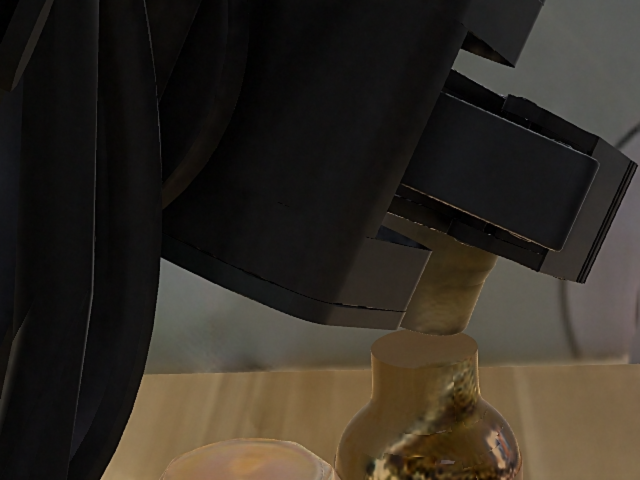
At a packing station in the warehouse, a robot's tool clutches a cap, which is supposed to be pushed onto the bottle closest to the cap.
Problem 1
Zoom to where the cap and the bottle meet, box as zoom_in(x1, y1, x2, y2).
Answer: zoom_in(300, 180, 530, 410)
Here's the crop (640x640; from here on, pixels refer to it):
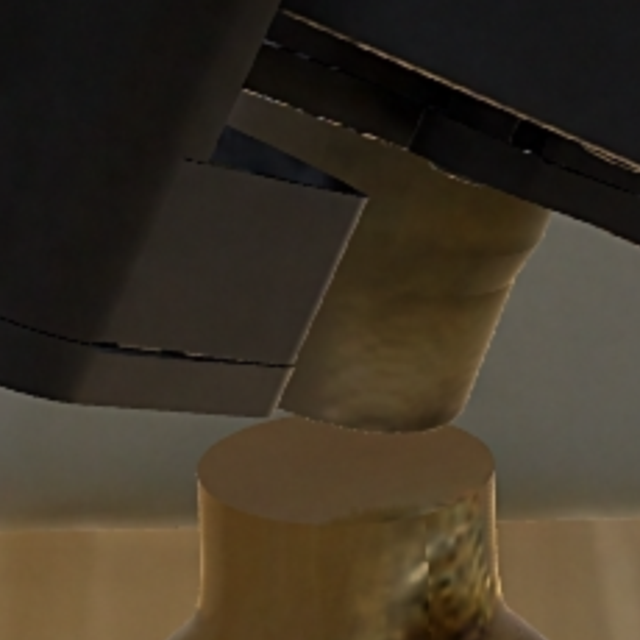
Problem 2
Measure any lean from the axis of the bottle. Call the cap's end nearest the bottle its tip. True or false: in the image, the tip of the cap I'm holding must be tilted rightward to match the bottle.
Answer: True
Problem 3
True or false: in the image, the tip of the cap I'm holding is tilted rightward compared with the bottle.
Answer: False
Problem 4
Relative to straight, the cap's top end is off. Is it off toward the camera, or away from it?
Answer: toward
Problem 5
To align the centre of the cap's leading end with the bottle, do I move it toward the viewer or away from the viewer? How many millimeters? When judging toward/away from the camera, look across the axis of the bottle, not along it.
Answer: away, 1 mm
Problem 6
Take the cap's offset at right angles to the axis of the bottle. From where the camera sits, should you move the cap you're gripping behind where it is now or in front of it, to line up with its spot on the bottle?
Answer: Behind
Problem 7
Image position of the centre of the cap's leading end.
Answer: [312, 357]
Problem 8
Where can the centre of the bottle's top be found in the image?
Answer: [345, 465]
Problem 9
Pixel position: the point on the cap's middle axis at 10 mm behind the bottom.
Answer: [348, 250]
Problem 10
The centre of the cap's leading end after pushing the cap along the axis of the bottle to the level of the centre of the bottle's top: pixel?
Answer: [316, 471]
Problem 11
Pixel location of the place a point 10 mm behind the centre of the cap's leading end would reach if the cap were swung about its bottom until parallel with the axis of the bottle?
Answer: [308, 244]
